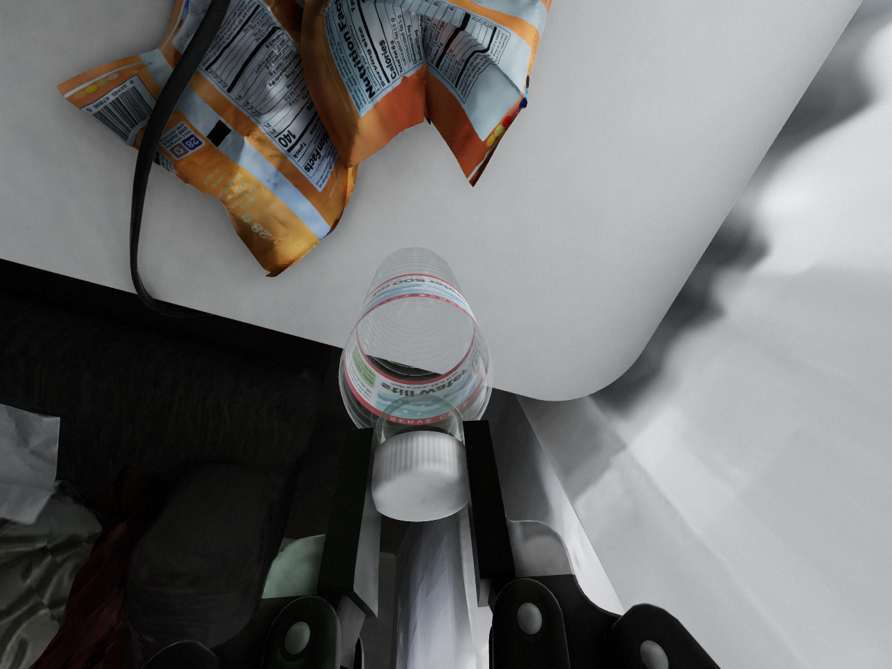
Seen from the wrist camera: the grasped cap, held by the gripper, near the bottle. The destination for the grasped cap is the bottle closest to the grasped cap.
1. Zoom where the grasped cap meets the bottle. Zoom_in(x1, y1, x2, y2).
zoom_in(340, 370, 540, 570)
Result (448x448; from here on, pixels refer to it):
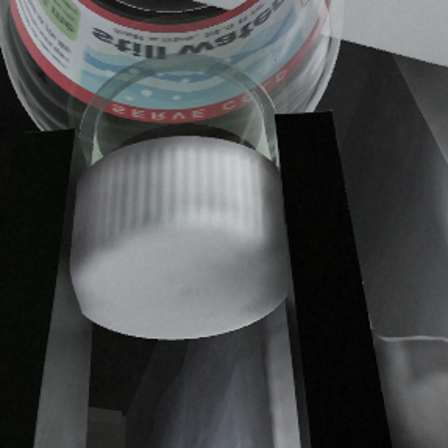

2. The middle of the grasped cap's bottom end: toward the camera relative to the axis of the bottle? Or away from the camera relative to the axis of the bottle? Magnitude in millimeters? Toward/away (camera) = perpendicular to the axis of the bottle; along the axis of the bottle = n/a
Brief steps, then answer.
Leading end at (181, 202), bottle at (180, 143)
Gap along the axis ≈ 11.5 mm
Pushed straight on, it lands at (178, 142)
Its miss has a component of 1.2 px toward the camera
Scale that way ≈ 5.75 px/mm
Offset = 1.2 / 5.75 = 0.2 mm
Answer: toward, 0.2 mm

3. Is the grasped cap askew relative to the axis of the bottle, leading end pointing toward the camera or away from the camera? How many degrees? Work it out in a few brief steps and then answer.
Leading end at (181, 202)
10 mm back along its center line: (182, 280)
If it were straight, that would be at (184, 266)
The difference has a component of 16.1 px away from the camera
At about 6.39 px/mm, that's 16.1 / 6.39 = 2.5 mm
Its back end leans asin(2.5 / 10) = 14° that way, so its leading end points toward the camera
Answer: toward, 14°

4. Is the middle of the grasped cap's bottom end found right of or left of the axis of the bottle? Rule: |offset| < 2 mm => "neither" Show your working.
Leading end at (181, 202), bottle at (180, 143)
Gap along the axis ≈ 11.5 mm
Pushed straight on, it lands at (178, 142)
Its miss has a component of 1.7 px left
Scale that way ≈ 7.2 px/mm
Offset = 1.7 / 7.2 = 0.2 mm
Answer: neither

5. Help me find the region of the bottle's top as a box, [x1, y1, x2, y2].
[78, 59, 279, 220]

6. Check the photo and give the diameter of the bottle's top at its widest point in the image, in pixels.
201 px

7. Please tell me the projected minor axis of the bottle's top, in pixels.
159 px

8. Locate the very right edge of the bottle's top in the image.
(280, 136)

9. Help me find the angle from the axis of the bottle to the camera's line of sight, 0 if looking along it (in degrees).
40°

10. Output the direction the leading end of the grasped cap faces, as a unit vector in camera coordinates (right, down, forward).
[-0.07, -0.62, 0.78]
